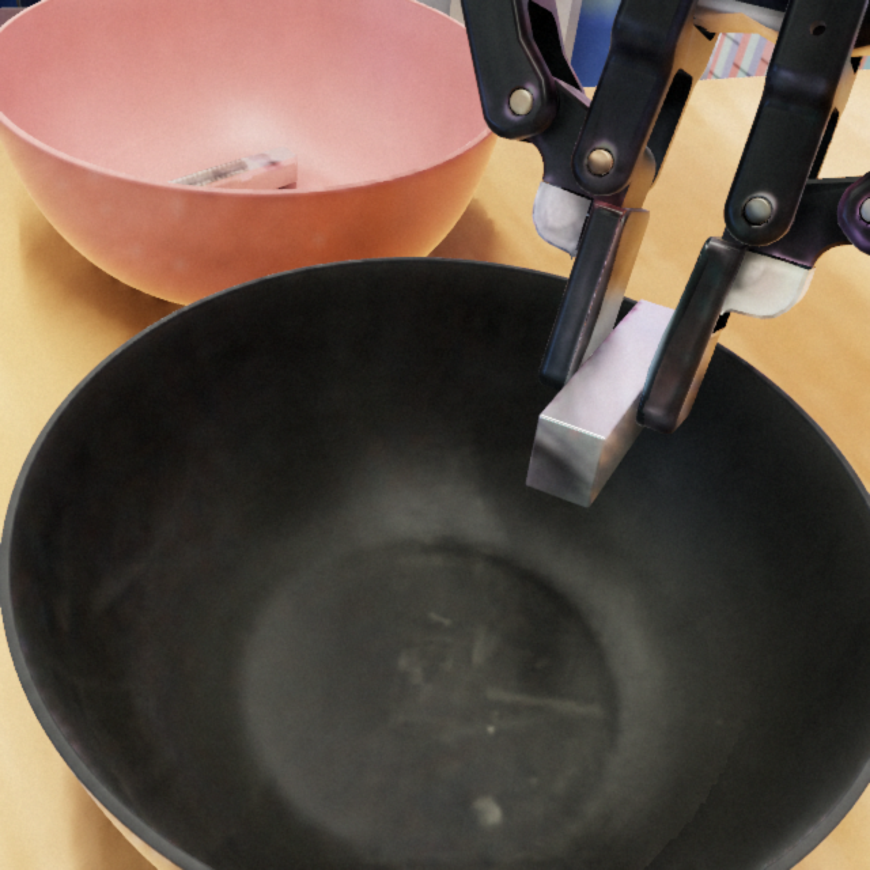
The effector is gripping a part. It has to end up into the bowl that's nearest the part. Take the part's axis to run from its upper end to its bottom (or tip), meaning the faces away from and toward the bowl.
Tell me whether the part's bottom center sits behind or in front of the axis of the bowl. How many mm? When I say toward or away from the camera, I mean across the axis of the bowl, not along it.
Behind, 26 mm
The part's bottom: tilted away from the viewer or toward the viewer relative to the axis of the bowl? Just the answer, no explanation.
Toward
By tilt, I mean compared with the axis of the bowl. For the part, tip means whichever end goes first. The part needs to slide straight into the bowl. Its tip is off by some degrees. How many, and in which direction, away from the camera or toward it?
8 degrees, toward the camera.
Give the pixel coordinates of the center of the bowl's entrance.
(464, 498)
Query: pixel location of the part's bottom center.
(608, 426)
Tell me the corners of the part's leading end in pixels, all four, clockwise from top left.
(625, 359), (678, 377), (587, 510), (524, 485)
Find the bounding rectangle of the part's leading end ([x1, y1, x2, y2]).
[524, 359, 678, 510]
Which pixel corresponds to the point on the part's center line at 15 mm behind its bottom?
(623, 365)
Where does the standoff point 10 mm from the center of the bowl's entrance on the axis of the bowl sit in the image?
(469, 462)
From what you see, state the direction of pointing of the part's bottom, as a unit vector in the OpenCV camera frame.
[-0.10, 0.81, 0.57]
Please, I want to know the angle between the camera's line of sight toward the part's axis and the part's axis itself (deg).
57°
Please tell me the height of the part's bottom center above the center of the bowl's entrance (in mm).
4 mm
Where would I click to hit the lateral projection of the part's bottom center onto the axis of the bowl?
(466, 484)
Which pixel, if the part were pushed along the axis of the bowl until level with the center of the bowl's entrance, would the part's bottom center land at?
(604, 440)
